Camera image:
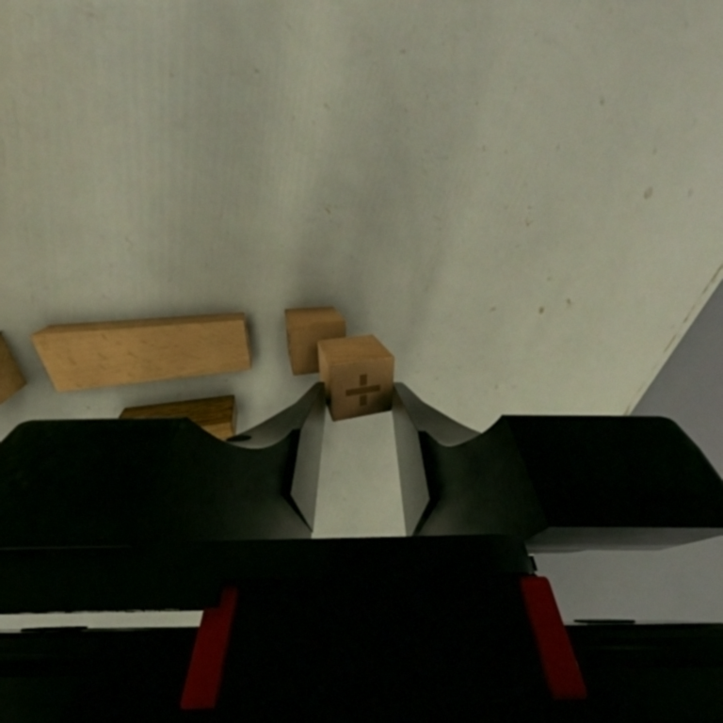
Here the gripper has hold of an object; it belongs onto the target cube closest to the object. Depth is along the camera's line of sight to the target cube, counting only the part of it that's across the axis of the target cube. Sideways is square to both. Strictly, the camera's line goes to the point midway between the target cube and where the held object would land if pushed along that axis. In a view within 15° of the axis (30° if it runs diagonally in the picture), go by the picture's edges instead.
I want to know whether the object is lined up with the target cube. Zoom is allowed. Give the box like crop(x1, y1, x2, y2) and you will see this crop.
crop(270, 270, 430, 430)
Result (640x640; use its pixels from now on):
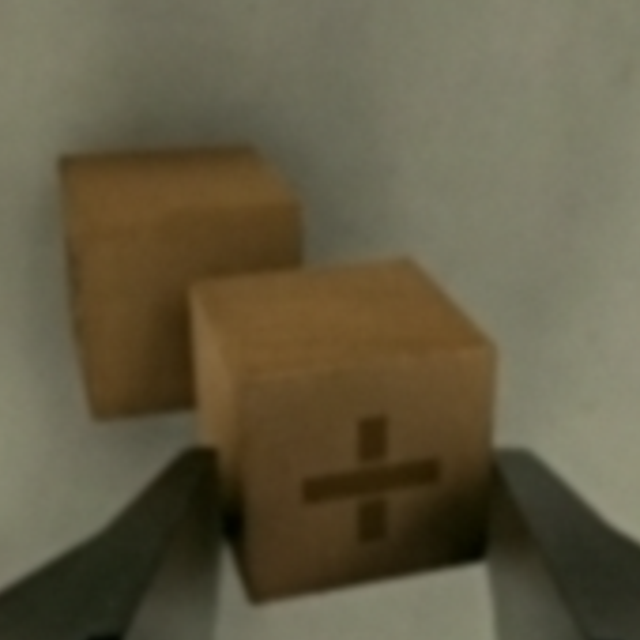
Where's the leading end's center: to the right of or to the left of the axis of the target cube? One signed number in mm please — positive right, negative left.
9.3
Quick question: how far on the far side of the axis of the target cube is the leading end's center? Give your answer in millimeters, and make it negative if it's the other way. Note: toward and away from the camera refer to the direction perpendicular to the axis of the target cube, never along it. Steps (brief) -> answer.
Leading end at (305, 369), target cube at (197, 315)
Gap along the axis ≈ 8.7 mm
Pushed straight on, it lands at (289, 342)
Its miss has a component of 68.1 px to the far side
Scale that way ≈ 6.46 px/mm
Offset = 68.1 / 6.46 = 10.5 mm
So: 10.5
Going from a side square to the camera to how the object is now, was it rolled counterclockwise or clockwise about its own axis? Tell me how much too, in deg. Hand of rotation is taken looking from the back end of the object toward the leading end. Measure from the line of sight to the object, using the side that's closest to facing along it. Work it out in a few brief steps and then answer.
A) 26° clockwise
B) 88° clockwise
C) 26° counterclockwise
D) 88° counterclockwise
Across its leading end, its midline runs from (195, 384) to (410, 354)
Square to the camera, that would run from (210, 426) to (400, 312)
So it's rolled about 26° clockwise
So: A
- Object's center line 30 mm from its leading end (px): (372, 480)
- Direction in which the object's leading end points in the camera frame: [-0.30, -0.42, 0.86]
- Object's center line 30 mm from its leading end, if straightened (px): (374, 481)
